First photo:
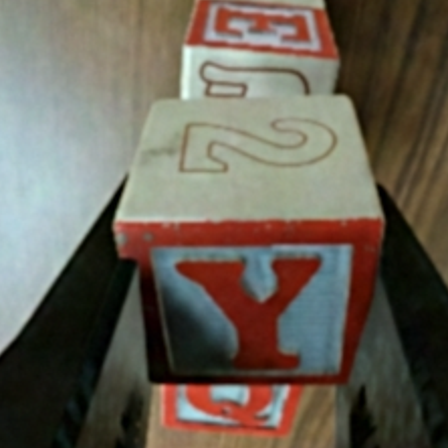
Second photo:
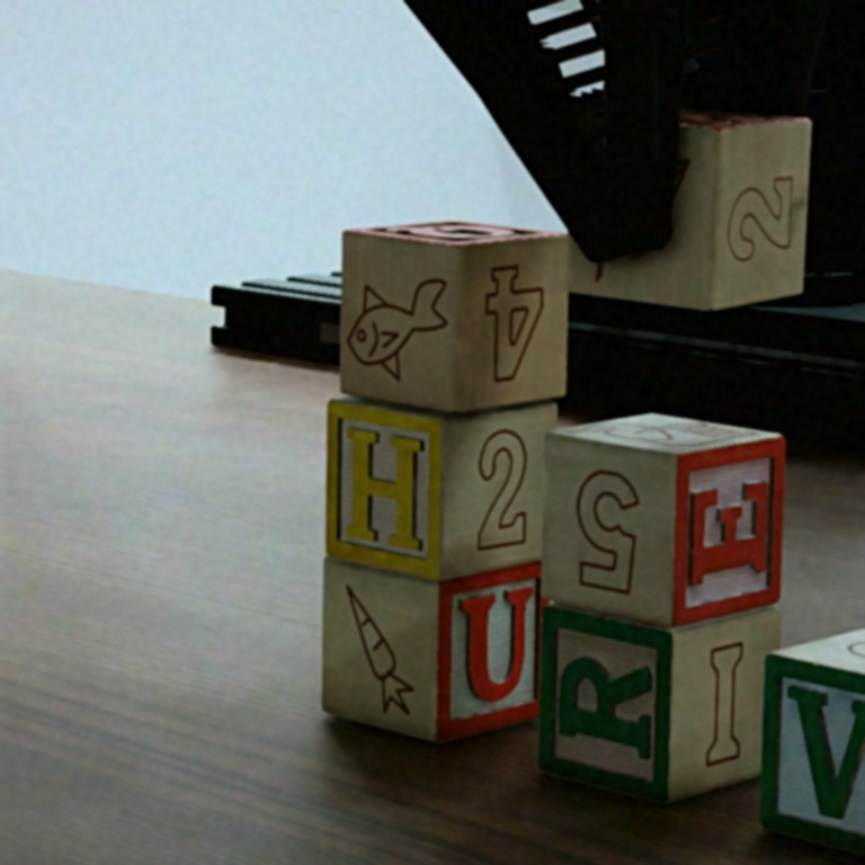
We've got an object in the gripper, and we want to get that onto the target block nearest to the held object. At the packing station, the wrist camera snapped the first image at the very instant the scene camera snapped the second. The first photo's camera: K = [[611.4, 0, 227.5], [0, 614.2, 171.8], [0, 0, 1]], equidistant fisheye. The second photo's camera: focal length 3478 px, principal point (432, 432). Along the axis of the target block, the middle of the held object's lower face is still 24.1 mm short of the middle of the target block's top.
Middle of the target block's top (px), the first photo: (254, 121)
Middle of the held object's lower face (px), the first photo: (253, 179)
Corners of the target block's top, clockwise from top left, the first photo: (183, 44), (340, 59), (316, 190), (177, 177)
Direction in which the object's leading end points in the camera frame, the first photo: [0.04, -0.55, 0.84]
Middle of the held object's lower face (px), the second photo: (684, 293)
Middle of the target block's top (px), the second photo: (665, 432)
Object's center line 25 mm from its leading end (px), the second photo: (690, 145)
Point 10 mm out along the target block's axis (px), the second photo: (666, 374)
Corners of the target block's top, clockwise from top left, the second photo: (541, 430), (652, 411), (788, 433), (678, 453)
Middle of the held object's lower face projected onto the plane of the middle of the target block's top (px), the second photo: (680, 434)
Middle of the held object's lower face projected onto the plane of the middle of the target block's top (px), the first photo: (254, 107)
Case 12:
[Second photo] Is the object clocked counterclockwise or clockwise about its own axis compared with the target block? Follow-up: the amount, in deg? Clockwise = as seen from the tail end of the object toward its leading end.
Counterclockwise, 7°
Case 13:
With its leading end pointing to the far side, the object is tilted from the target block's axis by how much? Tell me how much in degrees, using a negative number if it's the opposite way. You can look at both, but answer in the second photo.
1
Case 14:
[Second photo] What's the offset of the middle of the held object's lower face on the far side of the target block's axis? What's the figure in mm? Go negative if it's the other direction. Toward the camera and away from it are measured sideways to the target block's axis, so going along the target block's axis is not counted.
-2
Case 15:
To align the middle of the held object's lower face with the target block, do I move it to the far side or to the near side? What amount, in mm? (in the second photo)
Far side, 2 mm
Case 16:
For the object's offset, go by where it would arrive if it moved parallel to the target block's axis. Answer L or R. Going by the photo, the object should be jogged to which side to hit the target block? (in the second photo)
L
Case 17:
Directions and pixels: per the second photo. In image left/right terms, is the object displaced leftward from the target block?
No
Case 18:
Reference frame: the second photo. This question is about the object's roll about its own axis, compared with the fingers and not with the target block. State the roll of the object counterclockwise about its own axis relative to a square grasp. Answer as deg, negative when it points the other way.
5
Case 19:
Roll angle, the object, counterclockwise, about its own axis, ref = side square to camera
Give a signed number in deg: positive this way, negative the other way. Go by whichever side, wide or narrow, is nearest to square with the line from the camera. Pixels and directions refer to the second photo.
-32
